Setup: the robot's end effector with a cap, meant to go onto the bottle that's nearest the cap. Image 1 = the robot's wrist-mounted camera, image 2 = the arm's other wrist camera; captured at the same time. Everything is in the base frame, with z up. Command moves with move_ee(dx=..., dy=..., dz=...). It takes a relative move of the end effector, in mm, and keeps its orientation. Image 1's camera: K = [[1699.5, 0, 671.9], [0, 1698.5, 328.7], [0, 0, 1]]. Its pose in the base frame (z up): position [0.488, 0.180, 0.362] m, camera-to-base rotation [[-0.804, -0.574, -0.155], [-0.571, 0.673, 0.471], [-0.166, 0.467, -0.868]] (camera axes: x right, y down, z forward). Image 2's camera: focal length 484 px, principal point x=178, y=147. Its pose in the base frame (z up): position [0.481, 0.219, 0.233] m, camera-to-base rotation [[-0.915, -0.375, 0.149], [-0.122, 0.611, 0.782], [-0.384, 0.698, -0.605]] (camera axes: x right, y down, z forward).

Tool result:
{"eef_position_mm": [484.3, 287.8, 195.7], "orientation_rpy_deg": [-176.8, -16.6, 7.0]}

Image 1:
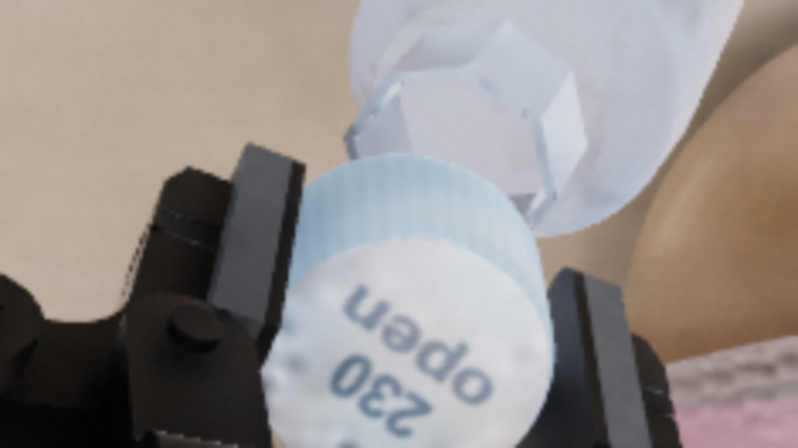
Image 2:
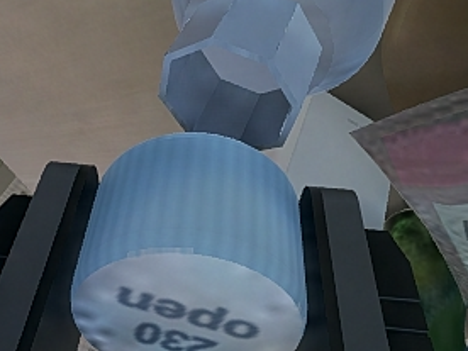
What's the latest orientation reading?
[-176.8, -16.6, 7.0]
